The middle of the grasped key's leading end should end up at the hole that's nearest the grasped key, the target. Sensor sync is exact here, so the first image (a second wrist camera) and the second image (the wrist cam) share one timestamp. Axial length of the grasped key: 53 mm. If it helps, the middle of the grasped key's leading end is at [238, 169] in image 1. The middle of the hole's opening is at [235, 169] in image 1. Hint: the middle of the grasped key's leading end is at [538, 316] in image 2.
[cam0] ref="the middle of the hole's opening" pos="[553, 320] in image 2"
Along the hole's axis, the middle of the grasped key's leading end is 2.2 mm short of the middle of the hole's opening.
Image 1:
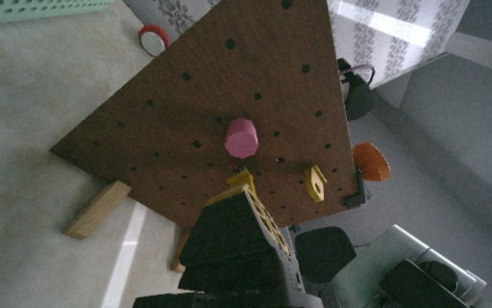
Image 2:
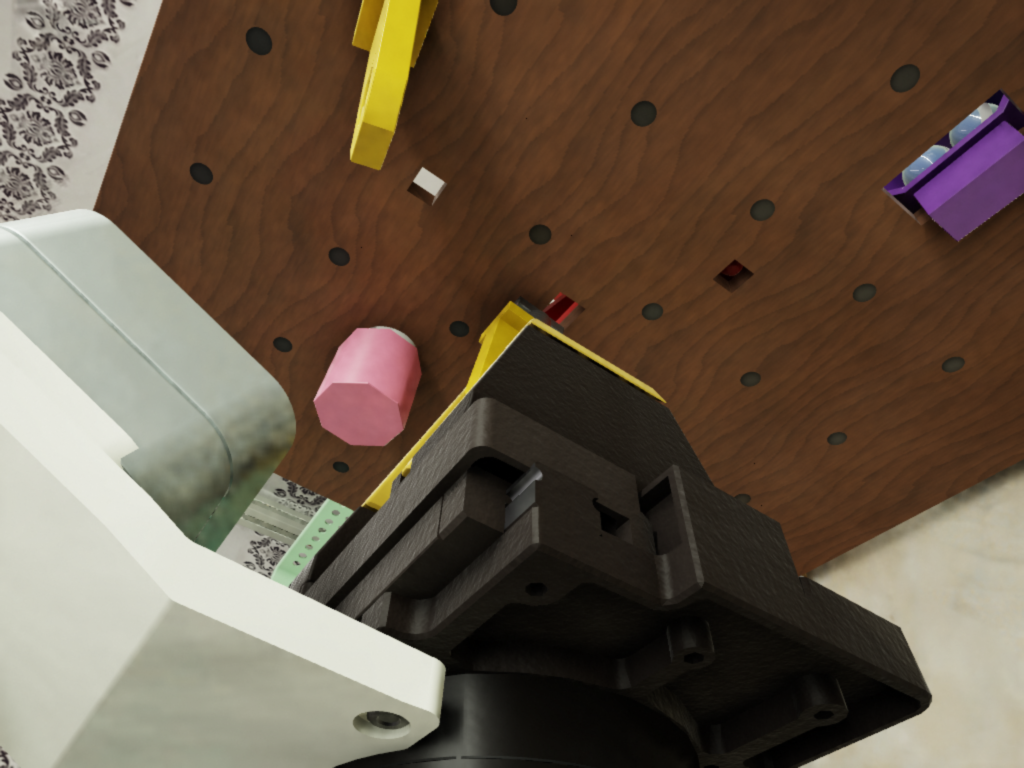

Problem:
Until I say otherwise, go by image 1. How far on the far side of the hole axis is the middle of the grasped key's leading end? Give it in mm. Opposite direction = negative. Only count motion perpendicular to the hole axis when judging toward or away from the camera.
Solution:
-3.1
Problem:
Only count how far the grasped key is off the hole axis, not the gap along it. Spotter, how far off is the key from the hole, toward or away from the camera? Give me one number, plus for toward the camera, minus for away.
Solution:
+3.1 mm
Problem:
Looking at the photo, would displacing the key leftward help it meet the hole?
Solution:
Yes
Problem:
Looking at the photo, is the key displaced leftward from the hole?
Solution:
No
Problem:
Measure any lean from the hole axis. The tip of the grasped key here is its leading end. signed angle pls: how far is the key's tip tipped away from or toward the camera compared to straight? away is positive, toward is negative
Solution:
+3°
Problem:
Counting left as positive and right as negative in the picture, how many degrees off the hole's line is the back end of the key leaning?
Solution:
-7°
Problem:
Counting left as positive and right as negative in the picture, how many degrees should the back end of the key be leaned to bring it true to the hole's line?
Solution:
7°
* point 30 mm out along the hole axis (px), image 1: [233, 190]
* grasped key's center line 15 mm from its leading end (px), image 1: [240, 178]
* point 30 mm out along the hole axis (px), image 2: [550, 388]
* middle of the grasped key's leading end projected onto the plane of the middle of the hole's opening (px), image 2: [539, 311]
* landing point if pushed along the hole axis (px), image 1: [238, 167]
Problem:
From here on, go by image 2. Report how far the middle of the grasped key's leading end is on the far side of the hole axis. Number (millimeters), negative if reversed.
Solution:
-2.7
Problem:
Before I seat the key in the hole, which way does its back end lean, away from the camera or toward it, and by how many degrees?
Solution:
Toward the camera, by 6 degrees.
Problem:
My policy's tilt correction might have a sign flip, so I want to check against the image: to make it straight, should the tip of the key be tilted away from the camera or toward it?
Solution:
The tip should be tilted toward the camera.
